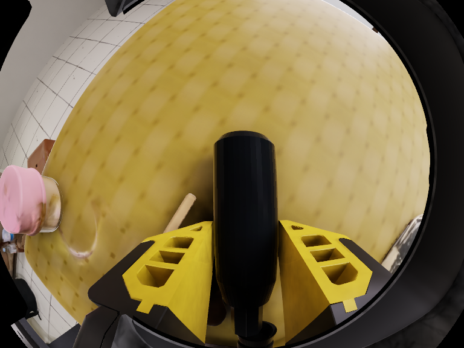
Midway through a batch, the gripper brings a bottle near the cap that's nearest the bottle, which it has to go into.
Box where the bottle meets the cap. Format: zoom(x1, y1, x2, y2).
zoom(170, 208, 310, 348)
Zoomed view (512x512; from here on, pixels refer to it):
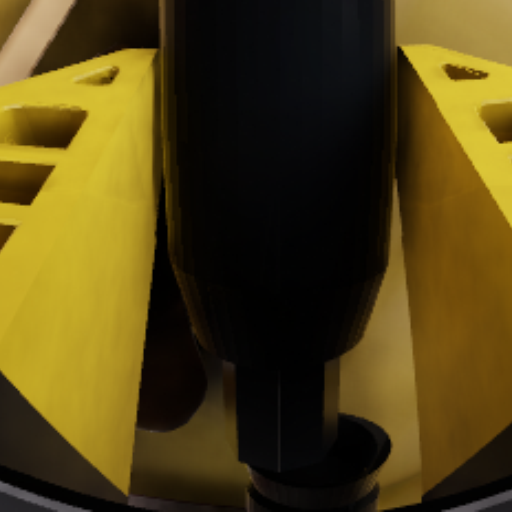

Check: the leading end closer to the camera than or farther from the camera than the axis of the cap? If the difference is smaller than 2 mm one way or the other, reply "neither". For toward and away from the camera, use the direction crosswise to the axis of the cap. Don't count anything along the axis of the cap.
closer

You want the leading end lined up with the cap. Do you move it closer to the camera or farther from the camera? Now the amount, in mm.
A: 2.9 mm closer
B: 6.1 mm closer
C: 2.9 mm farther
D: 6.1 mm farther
C

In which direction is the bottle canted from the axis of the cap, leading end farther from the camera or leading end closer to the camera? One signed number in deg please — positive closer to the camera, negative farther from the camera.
0

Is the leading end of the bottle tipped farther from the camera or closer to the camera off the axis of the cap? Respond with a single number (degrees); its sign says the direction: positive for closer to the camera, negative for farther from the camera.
0

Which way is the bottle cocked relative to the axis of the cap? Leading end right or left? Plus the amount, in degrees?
right, 1°

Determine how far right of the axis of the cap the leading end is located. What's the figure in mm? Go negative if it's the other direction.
-6.3

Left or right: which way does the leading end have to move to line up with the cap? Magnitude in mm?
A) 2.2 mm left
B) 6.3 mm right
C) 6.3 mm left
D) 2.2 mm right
B
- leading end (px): (281, 439)
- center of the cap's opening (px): (317, 448)
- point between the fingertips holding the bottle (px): (278, 77)
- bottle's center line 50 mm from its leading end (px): (283, 181)
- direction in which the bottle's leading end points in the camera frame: [0.02, 0.99, -0.15]
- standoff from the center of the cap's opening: 4.4 mm
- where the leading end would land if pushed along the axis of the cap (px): (280, 457)
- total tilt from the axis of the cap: 1°
